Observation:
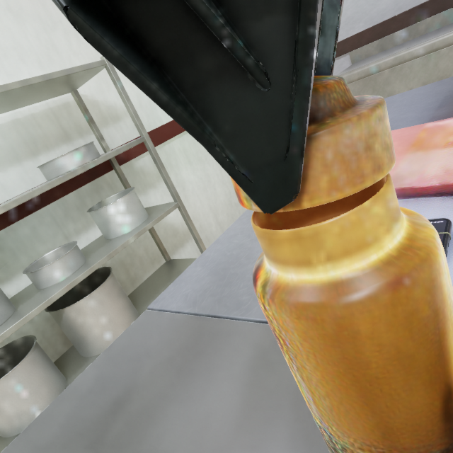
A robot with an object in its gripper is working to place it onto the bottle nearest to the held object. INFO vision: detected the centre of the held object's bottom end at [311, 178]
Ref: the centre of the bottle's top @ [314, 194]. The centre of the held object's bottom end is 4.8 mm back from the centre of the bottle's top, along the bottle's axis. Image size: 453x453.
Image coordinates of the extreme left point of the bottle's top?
[249, 217]

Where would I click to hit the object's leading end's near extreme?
[321, 205]

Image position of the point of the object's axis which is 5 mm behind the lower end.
[308, 165]

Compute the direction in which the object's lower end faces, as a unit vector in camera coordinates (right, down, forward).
[0.33, 0.87, 0.36]

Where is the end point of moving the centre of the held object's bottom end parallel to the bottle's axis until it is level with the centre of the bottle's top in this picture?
[315, 189]

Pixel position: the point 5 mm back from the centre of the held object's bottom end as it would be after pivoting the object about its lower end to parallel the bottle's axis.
[307, 165]

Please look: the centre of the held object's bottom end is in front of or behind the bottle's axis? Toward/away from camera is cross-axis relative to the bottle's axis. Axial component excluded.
behind

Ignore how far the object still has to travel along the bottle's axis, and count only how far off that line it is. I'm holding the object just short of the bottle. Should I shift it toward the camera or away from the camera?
I should shift it toward the camera.

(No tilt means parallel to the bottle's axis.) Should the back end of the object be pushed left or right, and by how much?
Left, 5°

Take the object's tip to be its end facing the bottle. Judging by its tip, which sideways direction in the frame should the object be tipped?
Right

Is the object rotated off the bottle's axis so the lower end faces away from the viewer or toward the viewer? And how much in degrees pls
0 degrees
